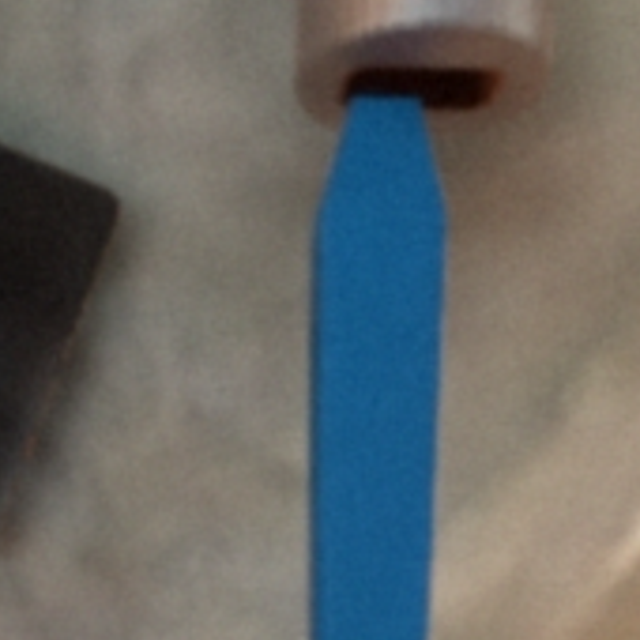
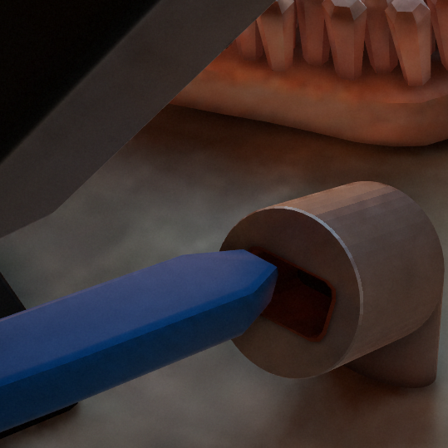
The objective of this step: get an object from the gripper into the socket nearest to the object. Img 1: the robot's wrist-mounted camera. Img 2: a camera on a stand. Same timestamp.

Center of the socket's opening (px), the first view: [420, 89]
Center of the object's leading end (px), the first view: [381, 107]
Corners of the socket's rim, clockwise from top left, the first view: [353, 66], [505, 70], [482, 110], [340, 107]
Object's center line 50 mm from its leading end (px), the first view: [370, 544]
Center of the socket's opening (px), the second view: [284, 293]
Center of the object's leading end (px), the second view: [255, 277]
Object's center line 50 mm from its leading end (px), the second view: [67, 349]
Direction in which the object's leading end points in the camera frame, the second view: [0.53, -0.18, 0.83]
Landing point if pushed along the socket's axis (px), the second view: [264, 275]
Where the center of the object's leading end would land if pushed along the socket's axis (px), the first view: [382, 83]

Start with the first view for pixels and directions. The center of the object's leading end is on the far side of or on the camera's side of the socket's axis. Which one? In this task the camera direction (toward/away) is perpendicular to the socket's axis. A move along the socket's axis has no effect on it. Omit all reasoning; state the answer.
Camera's side

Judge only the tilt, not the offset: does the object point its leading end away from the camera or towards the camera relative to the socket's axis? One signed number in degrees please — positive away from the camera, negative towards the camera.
-1
